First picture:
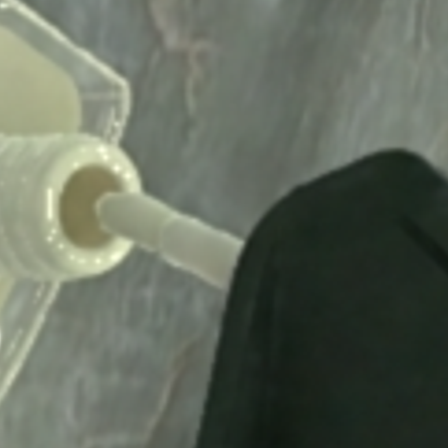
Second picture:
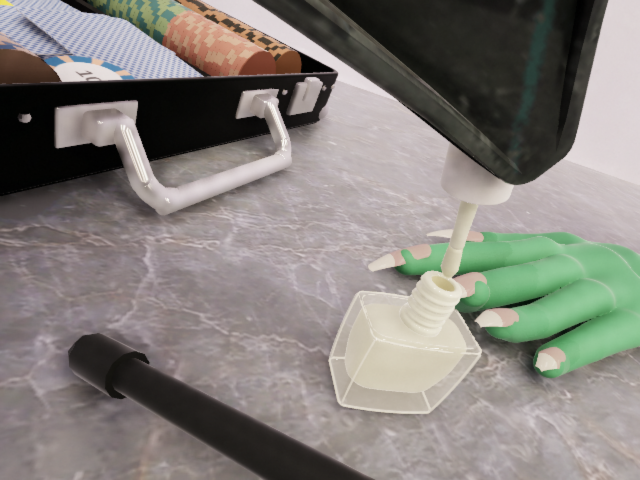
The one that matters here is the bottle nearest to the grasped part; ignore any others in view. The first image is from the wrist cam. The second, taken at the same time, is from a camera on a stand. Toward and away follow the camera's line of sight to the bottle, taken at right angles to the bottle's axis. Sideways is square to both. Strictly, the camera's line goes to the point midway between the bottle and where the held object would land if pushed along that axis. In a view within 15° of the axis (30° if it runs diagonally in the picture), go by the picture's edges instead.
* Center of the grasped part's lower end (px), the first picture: [108, 204]
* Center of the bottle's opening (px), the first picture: [93, 207]
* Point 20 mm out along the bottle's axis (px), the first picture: [270, 205]
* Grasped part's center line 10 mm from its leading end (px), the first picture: [176, 237]
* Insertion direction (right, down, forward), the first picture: [-0.72, 0.06, 0.69]
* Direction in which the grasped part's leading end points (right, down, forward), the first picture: [-0.59, -0.20, 0.78]
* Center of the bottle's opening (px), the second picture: [443, 283]
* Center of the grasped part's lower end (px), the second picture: [447, 275]
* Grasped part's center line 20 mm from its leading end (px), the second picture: [466, 213]
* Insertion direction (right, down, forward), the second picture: [-0.34, 0.77, 0.53]
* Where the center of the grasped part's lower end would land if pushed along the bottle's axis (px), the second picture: [442, 281]
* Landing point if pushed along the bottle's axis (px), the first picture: [89, 204]
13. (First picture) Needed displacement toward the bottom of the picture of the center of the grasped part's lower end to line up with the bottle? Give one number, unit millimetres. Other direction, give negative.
0.3
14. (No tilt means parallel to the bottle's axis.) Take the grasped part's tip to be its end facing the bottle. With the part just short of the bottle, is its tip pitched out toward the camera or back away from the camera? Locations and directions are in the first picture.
Back away from the camera
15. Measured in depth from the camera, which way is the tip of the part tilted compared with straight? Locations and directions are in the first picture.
Away from the camera
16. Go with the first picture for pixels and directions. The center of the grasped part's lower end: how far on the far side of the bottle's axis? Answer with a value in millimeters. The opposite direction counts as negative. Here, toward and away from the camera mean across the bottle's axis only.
-0.4
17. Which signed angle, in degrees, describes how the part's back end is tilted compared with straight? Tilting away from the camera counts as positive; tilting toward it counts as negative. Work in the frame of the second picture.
-12°
